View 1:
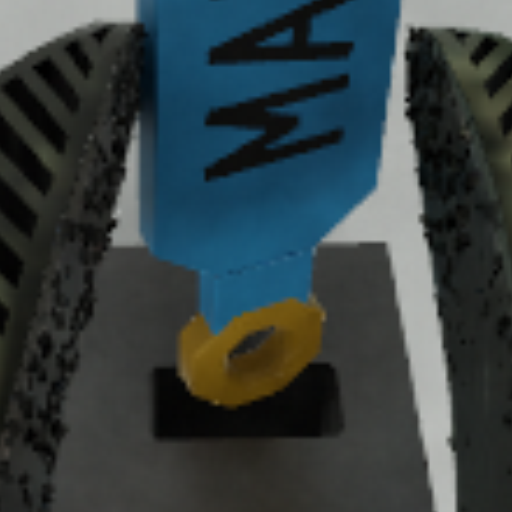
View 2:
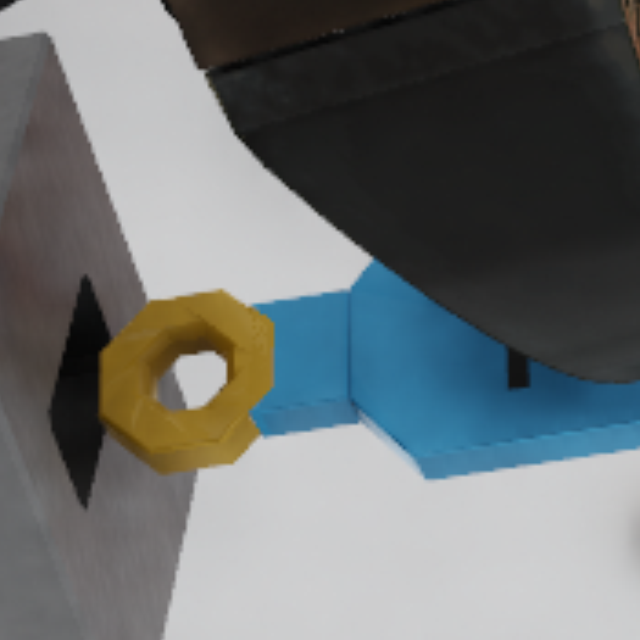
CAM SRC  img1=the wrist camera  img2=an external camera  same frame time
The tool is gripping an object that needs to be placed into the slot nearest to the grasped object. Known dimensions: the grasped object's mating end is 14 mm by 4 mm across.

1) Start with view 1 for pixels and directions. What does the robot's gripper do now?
Roll the object 22° clockwise, as seen from its back end. Then push it straight in.
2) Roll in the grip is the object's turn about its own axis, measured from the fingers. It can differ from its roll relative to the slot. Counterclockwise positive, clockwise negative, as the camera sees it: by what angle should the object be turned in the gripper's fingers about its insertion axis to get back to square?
-28°
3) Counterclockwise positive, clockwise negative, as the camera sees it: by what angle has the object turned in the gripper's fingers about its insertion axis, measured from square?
28°
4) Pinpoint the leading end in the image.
(248, 387)
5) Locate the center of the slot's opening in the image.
(244, 401)
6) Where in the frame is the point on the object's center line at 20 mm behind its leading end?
(257, 248)
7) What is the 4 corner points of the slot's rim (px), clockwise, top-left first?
(147, 366), (335, 362), (345, 436), (149, 440)
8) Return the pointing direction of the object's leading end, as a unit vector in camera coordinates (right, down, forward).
[-0.06, 0.78, 0.63]
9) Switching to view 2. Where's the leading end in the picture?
(105, 395)
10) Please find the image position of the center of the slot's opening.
(85, 389)
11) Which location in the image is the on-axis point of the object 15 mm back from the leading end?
(292, 365)
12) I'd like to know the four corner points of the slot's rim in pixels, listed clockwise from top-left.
(84, 266), (121, 363), (85, 516), (46, 418)
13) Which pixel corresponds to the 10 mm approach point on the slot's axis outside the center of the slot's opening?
(208, 369)
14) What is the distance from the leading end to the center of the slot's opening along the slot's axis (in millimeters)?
1.5 mm
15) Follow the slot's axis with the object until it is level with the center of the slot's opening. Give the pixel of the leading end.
(86, 398)
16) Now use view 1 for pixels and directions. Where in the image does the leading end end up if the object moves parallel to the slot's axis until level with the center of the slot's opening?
(247, 396)
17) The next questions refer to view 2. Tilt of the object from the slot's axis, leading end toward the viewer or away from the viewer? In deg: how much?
0°
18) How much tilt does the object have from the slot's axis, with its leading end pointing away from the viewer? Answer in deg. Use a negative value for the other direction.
0
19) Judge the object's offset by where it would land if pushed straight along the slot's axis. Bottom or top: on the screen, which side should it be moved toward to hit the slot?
top
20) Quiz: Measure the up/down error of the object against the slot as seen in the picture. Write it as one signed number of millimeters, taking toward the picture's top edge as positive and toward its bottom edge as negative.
-0.7 mm
